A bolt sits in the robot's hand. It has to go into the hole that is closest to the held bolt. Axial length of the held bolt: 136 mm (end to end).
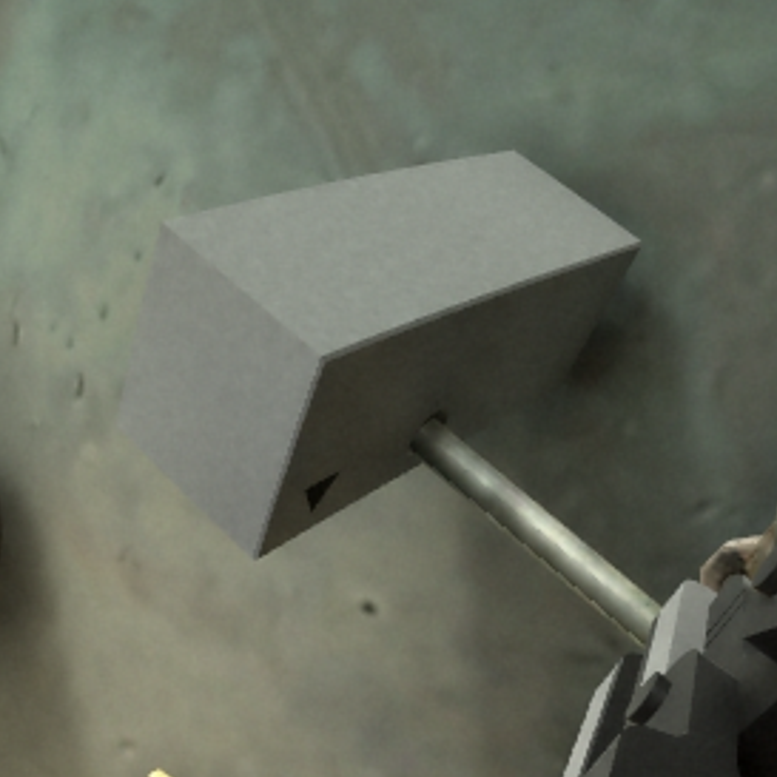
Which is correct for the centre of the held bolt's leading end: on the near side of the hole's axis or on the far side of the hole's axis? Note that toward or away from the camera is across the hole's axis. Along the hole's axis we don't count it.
near side

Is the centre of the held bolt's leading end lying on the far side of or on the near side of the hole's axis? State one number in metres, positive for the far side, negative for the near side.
-0.0048
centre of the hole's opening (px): (428, 431)
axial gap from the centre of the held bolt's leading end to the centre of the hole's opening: 0.0013 m
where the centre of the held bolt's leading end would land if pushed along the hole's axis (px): (415, 429)
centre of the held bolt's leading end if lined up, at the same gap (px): (435, 437)
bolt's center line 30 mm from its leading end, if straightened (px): (586, 573)
